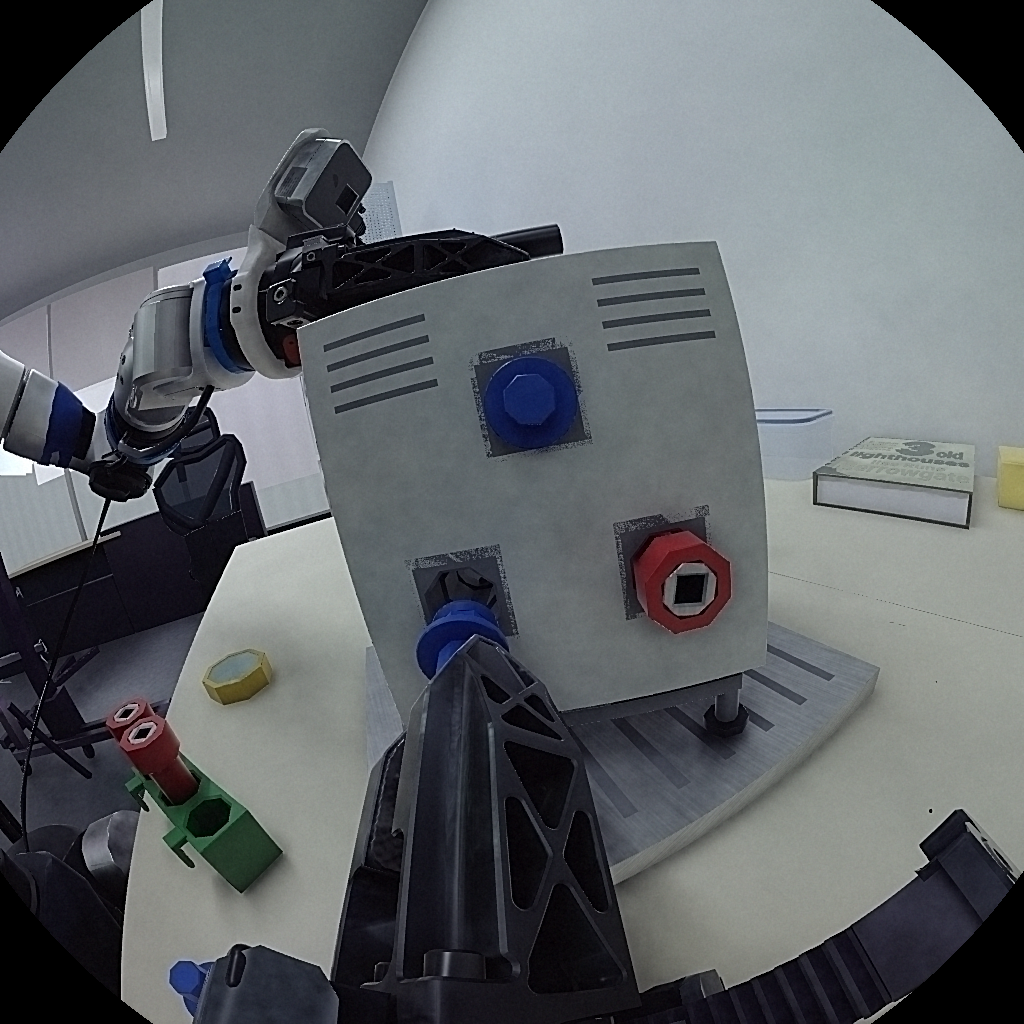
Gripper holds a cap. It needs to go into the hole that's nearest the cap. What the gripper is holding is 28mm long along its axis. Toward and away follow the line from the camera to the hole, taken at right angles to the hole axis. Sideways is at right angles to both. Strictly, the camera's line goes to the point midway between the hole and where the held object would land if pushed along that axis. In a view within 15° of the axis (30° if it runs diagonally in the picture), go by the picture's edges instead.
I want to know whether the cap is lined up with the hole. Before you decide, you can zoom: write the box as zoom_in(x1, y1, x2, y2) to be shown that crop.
zoom_in(360, 520, 550, 710)
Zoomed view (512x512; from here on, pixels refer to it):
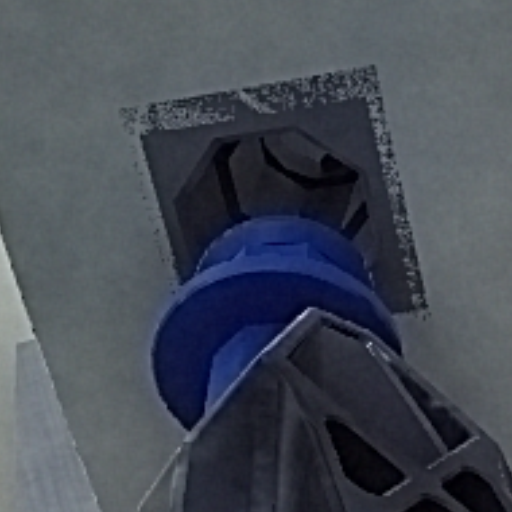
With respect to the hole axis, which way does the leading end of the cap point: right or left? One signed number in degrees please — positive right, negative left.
-8
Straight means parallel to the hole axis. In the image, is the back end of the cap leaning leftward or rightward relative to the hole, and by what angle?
Rightward, 8°
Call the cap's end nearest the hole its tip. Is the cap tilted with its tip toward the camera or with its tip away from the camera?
It's tilted 4° with its tip toward the camera.
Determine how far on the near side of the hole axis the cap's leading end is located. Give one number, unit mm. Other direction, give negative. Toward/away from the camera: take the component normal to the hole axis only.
-4.3
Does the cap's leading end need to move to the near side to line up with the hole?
yes
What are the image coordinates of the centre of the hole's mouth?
(278, 222)
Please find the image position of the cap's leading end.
(284, 282)
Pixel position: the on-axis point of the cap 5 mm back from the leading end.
(282, 309)
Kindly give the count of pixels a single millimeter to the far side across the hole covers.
8.7
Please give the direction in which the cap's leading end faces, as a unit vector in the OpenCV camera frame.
[-0.05, -0.31, 0.95]
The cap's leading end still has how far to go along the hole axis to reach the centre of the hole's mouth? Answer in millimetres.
3.6 mm
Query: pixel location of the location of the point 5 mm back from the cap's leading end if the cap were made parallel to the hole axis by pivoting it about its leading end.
(276, 304)
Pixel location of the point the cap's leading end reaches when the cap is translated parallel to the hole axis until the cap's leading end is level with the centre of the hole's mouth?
(290, 267)
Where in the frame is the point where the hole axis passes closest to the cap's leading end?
(272, 236)
